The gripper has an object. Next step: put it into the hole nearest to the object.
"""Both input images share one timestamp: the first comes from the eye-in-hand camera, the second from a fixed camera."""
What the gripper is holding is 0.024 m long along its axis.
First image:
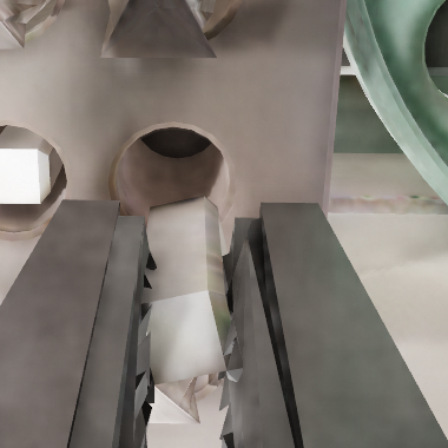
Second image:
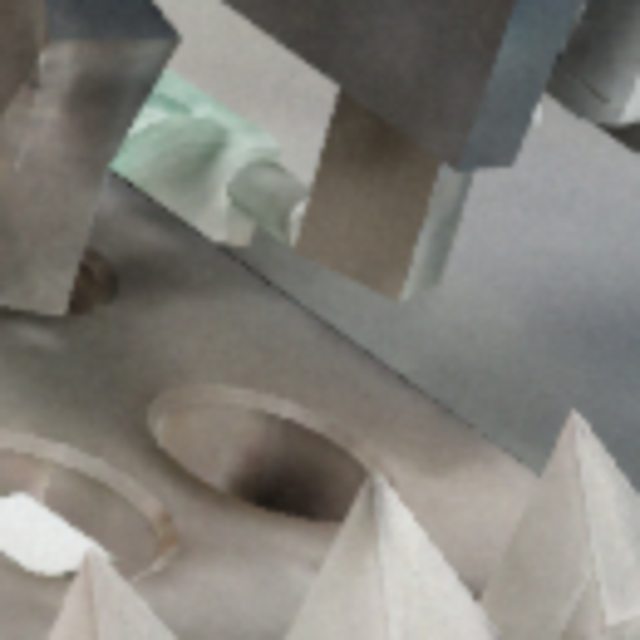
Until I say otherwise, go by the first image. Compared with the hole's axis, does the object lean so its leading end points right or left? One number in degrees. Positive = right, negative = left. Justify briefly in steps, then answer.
Leading end at (189, 231)
20 mm back along its center line: (188, 316)
If it were straight, that would be at (188, 334)
The difference has a component of 1.0 px left
At about 14.11 px/mm, that's 1.0 / 14.11 = 0.1 mm
Its tail end leans asin(0.1 / 20) = 0° that way
Final answer: 0
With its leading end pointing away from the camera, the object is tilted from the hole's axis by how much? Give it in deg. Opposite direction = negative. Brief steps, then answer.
If it were straight, the object would be seen about 21° from end-on
It's seen about 18° from end-on
Its tail end leans 21 - 18 = 3° toward the camera, so its leading end points away from the camera
Final answer: 3
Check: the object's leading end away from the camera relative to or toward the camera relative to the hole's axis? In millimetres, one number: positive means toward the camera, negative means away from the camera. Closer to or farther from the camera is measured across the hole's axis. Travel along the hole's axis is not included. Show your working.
The first image: leading end at (189, 231), hole at (172, 184)
The second image: leading end at (372, 266), hole at (274, 453)
Let g be the gap along the axis, d the offset away from the first image's camera, and s the offset to the right in the first image
s ≈ 1.8 mm
In the first image it looks 4.2 mm out along the axis: 0.32 g + 0.95 d - 0.03 s = 4.2
In the second image it looks 11.3 mm out along the axis: 0.89 g - 0.26 d + 0.37 s = 11.3
Solving: g = 12.1 mm, d = 0.4 mm
Final answer: -0.4
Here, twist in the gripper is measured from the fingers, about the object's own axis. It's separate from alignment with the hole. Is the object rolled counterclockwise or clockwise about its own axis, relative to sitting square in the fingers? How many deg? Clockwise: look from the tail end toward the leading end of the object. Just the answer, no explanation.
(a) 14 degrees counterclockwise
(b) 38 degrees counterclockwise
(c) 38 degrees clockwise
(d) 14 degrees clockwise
a
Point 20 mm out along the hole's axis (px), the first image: (167, 260)
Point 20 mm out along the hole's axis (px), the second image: (391, 131)
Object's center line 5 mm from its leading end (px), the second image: (397, 181)
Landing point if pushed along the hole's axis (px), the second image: (304, 452)
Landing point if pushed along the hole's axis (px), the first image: (190, 188)
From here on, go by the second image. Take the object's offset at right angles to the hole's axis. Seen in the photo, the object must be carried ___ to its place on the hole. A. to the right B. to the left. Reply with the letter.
B
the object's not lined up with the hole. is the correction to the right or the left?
to the left
